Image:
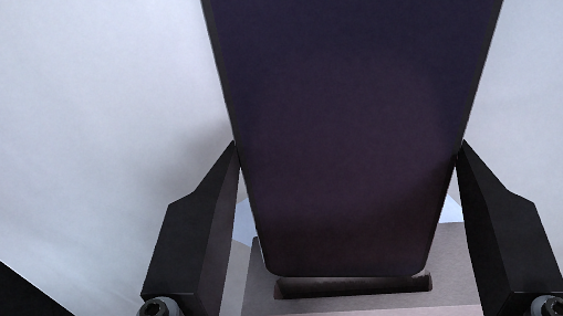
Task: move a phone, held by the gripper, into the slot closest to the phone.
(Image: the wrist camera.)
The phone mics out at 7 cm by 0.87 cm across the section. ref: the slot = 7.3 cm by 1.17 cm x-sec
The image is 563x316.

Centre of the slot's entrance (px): (351, 284)
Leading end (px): (344, 270)
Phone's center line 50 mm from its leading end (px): (346, 199)
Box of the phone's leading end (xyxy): [276, 263, 414, 278]
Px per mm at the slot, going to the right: 2.2
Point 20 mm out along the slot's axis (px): (346, 261)
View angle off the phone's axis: 31°
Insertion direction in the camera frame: [0.13, 0.65, 0.75]
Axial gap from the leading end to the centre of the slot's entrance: 7.6 mm
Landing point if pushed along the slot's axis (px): (346, 279)
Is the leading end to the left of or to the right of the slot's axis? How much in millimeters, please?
Left, 1.7 mm
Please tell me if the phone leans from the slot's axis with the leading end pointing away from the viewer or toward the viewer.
Away
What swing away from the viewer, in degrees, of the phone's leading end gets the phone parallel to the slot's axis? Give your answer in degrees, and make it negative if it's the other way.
-2
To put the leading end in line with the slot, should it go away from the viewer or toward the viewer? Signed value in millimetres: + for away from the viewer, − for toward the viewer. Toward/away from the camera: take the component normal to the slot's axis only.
-3.3
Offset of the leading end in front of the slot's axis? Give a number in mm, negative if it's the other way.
-3.3
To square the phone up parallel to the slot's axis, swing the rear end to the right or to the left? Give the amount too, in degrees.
Left, 7°
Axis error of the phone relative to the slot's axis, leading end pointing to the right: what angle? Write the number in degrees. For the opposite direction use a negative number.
-7
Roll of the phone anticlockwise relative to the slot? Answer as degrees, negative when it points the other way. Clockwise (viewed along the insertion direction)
0
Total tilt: 7°
